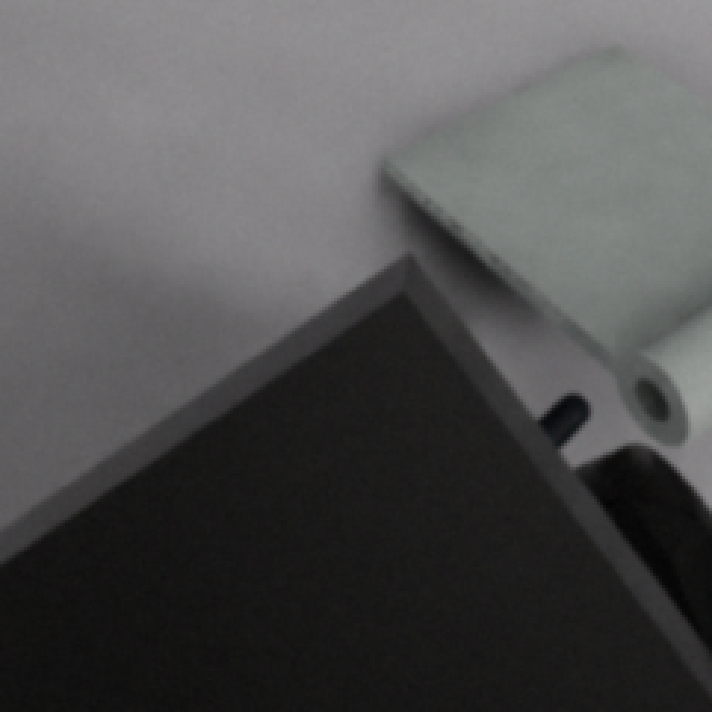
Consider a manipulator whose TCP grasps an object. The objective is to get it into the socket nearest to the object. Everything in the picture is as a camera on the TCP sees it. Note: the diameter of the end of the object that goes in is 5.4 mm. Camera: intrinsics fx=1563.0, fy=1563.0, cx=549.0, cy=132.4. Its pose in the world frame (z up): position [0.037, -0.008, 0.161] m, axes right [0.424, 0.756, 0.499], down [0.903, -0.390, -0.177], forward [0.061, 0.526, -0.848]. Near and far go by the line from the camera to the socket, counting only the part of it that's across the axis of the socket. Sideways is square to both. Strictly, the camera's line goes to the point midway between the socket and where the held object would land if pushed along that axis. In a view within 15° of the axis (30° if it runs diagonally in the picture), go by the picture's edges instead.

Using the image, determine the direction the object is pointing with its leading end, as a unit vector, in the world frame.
[-0.26, 0.94, 0.24]
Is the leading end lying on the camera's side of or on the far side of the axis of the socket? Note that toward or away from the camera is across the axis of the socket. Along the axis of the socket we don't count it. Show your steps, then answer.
Leading end at (584, 399), socket at (652, 400)
Gap along the axis ≈ 10.3 mm
Pushed straight in, it lands at (647, 359)
Its miss has a component of 18.3 px towards the camera
Scale that way ≈ 4.09 px/mm
Offset = 18.3 / 4.09 = 4.5 mm
So: Camera's side
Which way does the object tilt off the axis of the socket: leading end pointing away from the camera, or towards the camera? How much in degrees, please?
18 degrees towards
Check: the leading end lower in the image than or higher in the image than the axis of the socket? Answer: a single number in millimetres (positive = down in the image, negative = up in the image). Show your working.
Leading end at (584, 399), socket at (652, 400)
Gap along the axis ≈ 10.3 mm
Pushed straight in, it lands at (647, 359)
Its miss has a component of 37.0 px up in the image
Scale that way ≈ 8.21 px/mm
Offset = 37.0 / 8.21 = 4.5 mm
So: -4.5
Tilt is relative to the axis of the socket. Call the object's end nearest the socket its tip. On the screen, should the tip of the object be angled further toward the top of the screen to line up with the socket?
No
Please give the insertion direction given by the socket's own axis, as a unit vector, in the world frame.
[0.00, 1.00, 0.00]
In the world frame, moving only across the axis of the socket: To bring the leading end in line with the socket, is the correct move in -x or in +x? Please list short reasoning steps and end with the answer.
Move down in the image ≈ 4.5 mm, along [0.96, 0.00, 0.26]
Move away from the camera ≈ 4.5 mm, along [0.26, 0.00, -0.96]
x: 4.5 × 0.96 + 4.5 × 0.26 = 5.5 mm
So: +x
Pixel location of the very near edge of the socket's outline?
(662, 393)
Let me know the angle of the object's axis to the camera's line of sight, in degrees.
80
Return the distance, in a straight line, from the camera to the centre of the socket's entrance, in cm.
19.8 cm
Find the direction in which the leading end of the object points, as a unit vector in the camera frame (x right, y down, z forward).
[0.72, -0.64, 0.27]
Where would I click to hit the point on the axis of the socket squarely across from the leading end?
(590, 441)
